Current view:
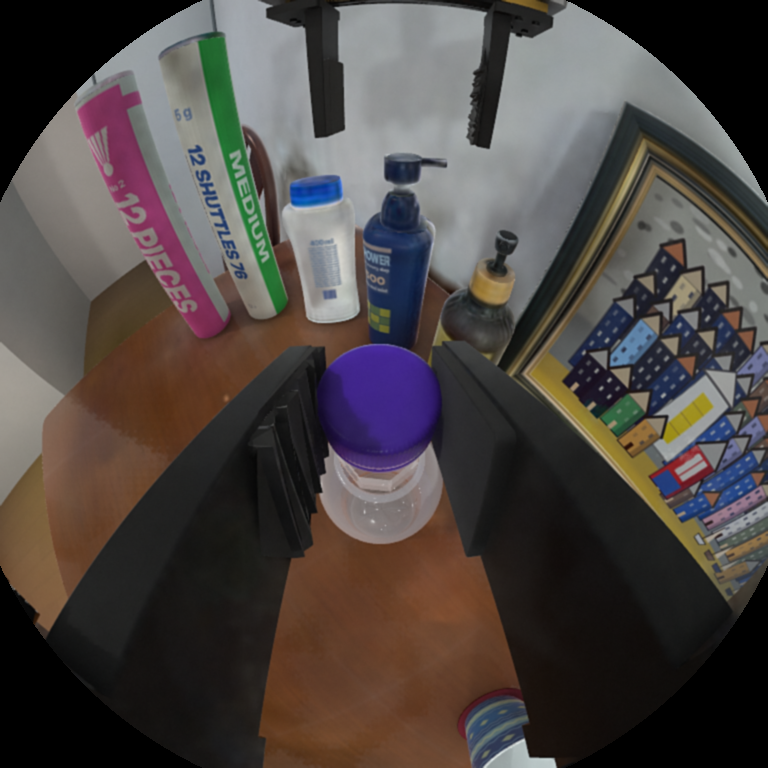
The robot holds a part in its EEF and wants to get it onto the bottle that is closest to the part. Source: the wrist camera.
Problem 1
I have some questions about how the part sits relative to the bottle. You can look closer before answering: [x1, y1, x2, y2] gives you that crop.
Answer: [270, 330, 460, 520]
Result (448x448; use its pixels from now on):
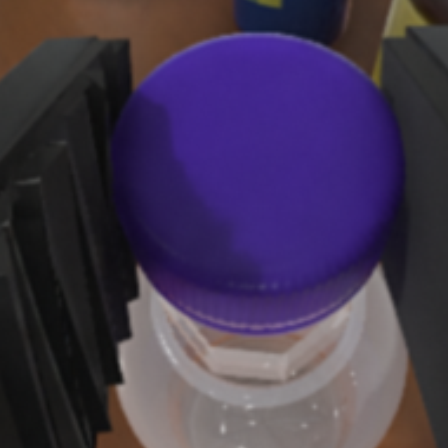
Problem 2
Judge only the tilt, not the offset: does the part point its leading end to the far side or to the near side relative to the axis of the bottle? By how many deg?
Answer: Near side, 3°
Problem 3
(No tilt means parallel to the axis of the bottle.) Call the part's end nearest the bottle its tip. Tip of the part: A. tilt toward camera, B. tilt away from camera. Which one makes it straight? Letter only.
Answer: B
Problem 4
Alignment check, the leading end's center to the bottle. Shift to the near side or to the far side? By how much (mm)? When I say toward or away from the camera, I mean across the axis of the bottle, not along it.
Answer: Near side, 5.0 mm
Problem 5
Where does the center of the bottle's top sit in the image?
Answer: (256, 268)
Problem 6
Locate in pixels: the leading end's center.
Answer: (258, 215)
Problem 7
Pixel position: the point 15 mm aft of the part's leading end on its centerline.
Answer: (257, 151)
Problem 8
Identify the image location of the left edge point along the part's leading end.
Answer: (132, 217)
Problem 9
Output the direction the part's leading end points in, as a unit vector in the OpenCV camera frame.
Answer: [-0.01, 0.53, 0.85]
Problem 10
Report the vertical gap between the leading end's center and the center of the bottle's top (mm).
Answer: 4.9 mm
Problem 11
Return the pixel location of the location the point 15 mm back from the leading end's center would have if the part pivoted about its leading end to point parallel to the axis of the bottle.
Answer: (256, 157)
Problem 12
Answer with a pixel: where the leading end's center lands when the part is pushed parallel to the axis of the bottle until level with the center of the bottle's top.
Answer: (258, 230)
